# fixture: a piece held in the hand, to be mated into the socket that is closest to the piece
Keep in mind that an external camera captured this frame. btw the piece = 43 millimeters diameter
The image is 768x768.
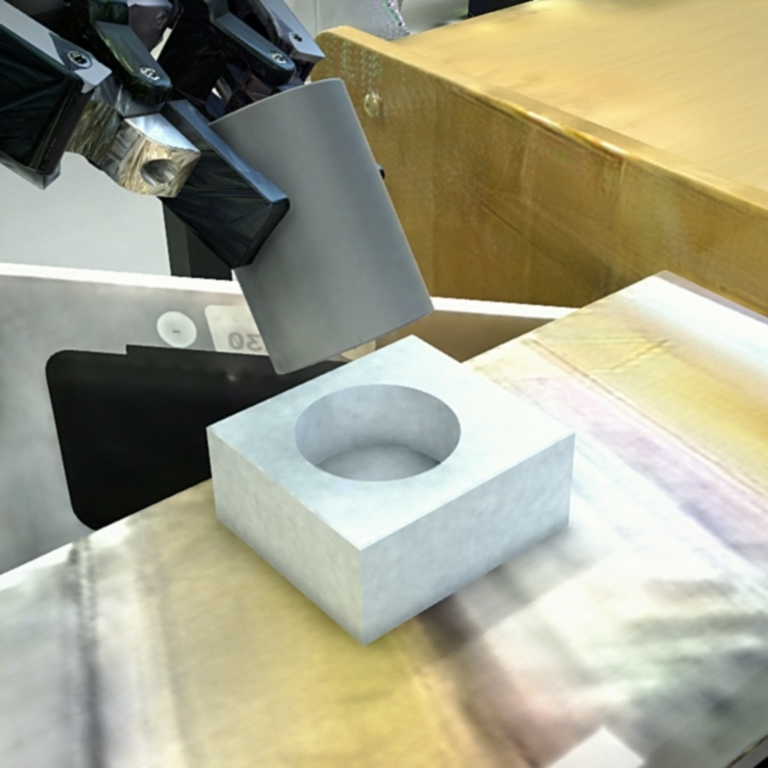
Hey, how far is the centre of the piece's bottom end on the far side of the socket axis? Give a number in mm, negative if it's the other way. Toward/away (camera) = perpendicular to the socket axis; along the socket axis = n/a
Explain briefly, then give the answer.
Lower end at [356, 342], socket at [377, 430]
Gap along the axis ≈ 26.2 mm
Pushed straight in, it lands at [359, 426]
Its miss has a component of 3.9 px farther from the camera
Scale that way ≈ 2.21 px/mm
Offset = 3.9 / 2.21 = 1.8 mm
Answer: 1.8
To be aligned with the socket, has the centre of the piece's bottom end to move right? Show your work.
Lower end at [356, 342], socket at [377, 430]
Gap along the axis ≈ 26.2 mm
Pushed straight in, it lands at [359, 426]
Its miss has a component of 17.9 px left
Scale that way ≈ 3.81 px/mm
Offset = 17.9 / 3.81 = 4.7 mm
Answer: Yes
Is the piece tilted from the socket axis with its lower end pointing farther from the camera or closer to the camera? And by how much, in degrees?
Closer, 28 degrees
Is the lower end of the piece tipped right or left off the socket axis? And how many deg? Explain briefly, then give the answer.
Lower end at [356, 342]
50 mm back along its center line: [279, 155]
If it were straight, that would be at [349, 157]
The difference has a component of 73.0 px left
At about 4.18 px/mm, that's 73.0 / 4.18 = 17.5 mm
Its rear end leans asin(17.5 / 50) = 20° that way, so its lower end points right
Answer: Right, 20 degrees
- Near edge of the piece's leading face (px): [340, 354]
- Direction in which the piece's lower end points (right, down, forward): [0.38, 0.92, 0.10]
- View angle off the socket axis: 55 degrees
